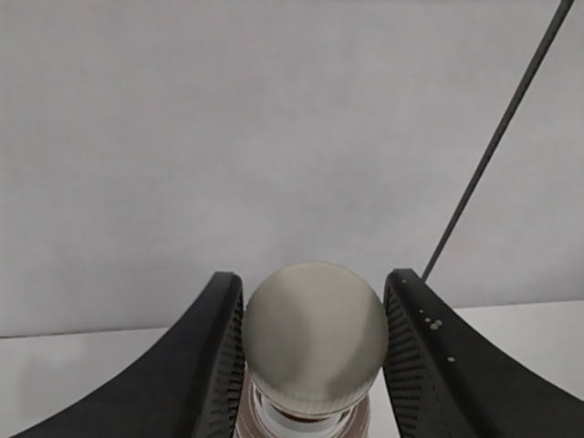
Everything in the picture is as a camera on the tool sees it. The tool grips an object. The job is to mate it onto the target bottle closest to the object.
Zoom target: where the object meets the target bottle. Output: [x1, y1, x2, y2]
[200, 148, 490, 438]
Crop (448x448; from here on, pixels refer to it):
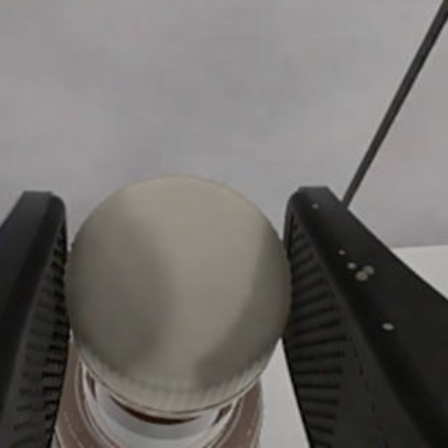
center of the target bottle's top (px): [165, 352]
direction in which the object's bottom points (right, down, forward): [0.00, 0.52, 0.86]
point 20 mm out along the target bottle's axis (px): [174, 305]
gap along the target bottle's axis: 3 mm
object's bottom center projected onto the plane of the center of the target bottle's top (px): [173, 316]
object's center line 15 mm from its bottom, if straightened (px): [182, 270]

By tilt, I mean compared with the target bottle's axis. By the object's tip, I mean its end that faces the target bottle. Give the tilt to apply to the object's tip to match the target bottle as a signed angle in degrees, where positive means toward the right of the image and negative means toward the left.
-2°

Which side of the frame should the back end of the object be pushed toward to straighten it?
Right

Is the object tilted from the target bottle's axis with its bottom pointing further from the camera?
yes

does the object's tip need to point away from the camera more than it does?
no

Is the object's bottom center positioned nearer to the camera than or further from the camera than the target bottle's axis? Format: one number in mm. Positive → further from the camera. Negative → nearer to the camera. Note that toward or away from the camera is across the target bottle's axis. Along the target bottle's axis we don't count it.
6
